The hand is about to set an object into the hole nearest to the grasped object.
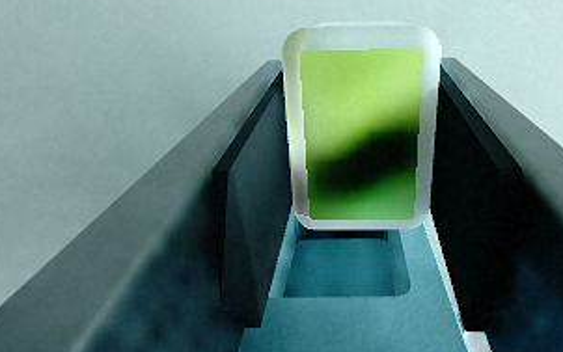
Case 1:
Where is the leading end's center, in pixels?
[360, 180]

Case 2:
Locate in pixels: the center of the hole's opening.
[336, 221]

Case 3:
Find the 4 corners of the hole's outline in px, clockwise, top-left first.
[292, 179], [387, 177], [413, 296], [246, 297]

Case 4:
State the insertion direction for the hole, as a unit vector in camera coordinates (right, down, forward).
[0.02, 0.94, 0.35]

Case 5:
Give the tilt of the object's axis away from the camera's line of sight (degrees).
66°

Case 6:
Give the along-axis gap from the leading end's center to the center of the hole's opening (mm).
10.3 mm

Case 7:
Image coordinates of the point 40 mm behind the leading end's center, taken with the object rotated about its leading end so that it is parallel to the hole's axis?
[358, 37]

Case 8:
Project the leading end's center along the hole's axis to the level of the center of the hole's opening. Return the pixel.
[360, 211]

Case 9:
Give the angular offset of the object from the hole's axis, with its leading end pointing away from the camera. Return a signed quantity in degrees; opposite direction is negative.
1

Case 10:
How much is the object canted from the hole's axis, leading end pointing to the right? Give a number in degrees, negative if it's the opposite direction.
0

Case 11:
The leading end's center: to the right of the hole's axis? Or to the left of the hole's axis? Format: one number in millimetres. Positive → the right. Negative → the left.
7.4

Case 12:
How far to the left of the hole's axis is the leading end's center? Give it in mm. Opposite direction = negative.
-7.4

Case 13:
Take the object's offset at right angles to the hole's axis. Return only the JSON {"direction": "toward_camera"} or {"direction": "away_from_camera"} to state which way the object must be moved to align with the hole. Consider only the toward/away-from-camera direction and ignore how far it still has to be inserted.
{"direction": "toward_camera"}

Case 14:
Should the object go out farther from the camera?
No
